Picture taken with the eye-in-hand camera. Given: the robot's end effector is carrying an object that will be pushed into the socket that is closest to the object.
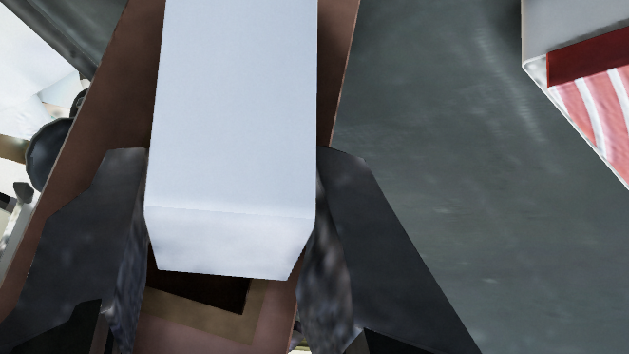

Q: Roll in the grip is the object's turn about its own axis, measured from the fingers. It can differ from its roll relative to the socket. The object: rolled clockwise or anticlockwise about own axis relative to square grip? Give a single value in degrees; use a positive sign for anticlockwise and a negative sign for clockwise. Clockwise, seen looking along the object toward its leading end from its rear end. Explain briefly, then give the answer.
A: Across its leading end, its midline runs from [168, 165] to [288, 174]
Square in the fingers, that would run from [168, 168] to [288, 172]
So it's rolled about 3° clockwise
Answer: -3
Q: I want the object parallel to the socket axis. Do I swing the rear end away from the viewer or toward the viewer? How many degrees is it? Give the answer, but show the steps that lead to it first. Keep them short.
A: Leading end at [228, 170]
30 mm back along its center line: [234, 101]
If it were straight, that would be at [246, 72]
The difference has a component of 29.1 px toward the viewer
At about 5.49 px/mm, that's 29.1 / 5.49 = 5.3 mm
Its rear end leans asin(5.3 / 30) = 10° that way, so its leading end points away from the viewer
Answer: away, 10°
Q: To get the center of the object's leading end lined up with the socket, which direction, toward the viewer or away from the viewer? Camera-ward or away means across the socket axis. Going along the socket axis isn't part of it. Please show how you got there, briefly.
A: Leading end at [228, 170], socket at [206, 194]
Gap along the axis ≈ 6.8 mm
Pushed straight in, it lands at [224, 187]
Its miss has a component of 9.6 px away from the viewer
Scale that way ≈ 4.7 px/mm
Offset = 9.6 / 4.7 = 2.0 mm
Answer: toward
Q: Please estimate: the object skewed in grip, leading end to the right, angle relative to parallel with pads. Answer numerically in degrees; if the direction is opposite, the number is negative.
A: 1
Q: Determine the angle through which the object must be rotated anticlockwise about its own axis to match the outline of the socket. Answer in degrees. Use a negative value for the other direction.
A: -11
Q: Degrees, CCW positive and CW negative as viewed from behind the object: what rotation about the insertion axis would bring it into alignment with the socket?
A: -11°
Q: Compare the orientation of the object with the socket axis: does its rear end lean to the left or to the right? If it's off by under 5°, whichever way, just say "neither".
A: neither
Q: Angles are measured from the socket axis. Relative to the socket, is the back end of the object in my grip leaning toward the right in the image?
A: No
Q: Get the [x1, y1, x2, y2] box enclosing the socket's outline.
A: [108, 93, 291, 316]
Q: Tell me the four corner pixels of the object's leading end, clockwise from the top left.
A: [178, 72], [290, 79], [285, 282], [158, 271]
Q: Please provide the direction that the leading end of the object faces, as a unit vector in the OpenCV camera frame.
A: [0.05, 0.43, 0.90]
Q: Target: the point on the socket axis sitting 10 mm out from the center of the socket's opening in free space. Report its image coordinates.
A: [210, 168]
